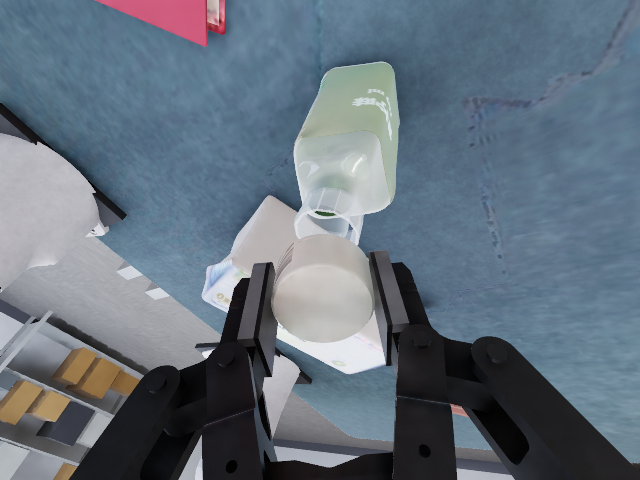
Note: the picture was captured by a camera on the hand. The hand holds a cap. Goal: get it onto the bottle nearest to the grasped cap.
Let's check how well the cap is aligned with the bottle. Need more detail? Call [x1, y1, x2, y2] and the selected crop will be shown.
[230, 150, 450, 370]
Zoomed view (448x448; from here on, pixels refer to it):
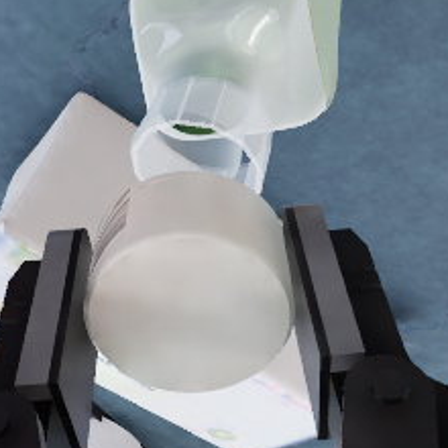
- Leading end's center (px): (190, 254)
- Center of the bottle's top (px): (195, 171)
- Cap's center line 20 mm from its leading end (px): (188, 321)
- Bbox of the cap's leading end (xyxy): [94, 171, 285, 327]
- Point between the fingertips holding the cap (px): (188, 270)
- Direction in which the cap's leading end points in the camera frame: [0.02, -0.50, 0.87]
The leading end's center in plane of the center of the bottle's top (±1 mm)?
No
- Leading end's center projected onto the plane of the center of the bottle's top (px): (221, 147)
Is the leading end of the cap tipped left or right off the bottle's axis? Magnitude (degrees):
Left, 8.6 degrees
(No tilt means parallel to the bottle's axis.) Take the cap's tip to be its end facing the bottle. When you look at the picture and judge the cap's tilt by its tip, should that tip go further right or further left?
The tip should go further right.
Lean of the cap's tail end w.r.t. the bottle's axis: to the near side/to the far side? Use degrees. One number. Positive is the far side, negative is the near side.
-19.4
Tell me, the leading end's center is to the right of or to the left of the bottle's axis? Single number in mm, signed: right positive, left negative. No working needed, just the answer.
4.2
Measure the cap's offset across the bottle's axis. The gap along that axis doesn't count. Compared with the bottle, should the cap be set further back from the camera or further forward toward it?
Further back
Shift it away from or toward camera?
Away
